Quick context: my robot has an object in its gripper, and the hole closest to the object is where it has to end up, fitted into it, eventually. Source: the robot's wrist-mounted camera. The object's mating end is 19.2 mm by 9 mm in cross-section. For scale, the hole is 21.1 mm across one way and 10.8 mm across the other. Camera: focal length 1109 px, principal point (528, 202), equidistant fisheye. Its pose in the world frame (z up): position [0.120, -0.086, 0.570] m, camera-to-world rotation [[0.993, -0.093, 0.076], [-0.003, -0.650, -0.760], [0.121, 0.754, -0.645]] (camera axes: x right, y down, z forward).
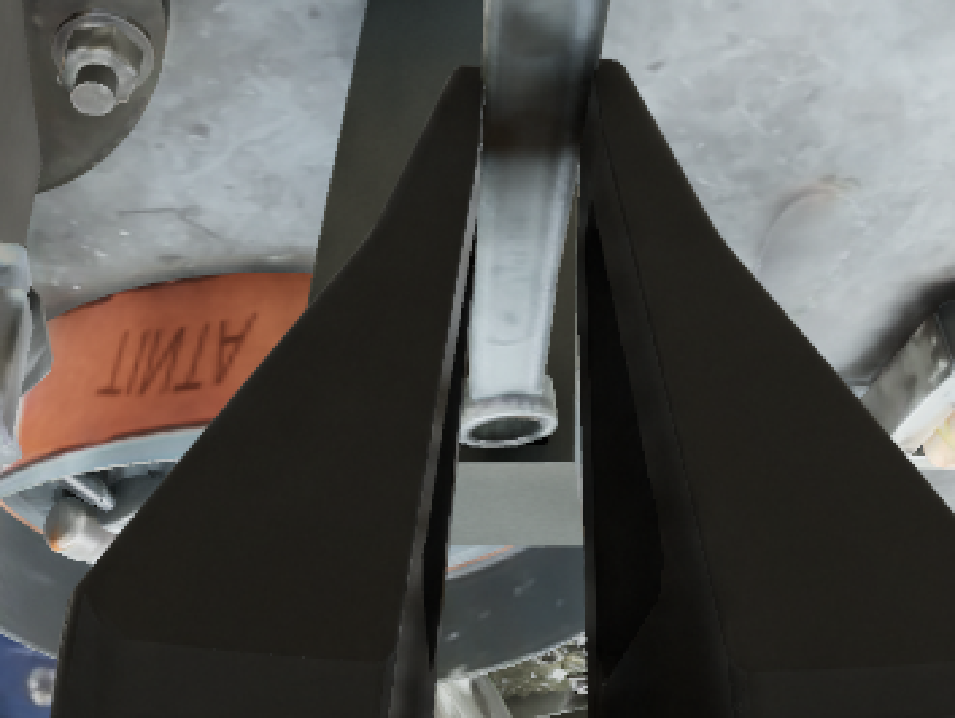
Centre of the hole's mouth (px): (495, 421)
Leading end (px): (501, 425)
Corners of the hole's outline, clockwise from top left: (444, 398), (549, 397), (548, 445), (440, 445)
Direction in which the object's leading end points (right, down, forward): [-0.06, 0.50, 0.86]
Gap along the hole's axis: 4.2 mm
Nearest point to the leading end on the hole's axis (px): (492, 411)
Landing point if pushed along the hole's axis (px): (503, 435)

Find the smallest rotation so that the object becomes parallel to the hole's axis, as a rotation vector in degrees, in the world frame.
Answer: [-11, -1, 7]

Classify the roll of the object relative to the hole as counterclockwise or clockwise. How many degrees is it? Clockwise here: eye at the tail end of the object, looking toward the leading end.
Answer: Counterclockwise, 9 degrees

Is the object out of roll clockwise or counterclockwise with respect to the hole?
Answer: Counterclockwise

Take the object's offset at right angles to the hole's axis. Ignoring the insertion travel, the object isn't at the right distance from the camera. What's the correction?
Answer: Move it farther from the camera.

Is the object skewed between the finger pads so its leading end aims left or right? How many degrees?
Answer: 0 degrees

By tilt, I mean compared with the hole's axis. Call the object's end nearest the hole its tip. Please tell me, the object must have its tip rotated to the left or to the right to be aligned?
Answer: To the right.

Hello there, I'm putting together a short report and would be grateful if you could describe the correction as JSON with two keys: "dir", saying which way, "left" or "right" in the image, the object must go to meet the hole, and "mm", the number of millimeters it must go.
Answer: {"dir": "left", "mm": 1.1}

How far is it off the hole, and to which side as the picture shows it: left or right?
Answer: 1.1 mm to the right

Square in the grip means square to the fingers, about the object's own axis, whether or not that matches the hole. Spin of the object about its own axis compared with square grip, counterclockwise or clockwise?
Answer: Counterclockwise

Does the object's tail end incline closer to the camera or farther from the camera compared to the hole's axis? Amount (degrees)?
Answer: Closer, 11 degrees

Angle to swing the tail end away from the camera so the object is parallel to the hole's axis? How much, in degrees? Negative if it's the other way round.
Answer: 11
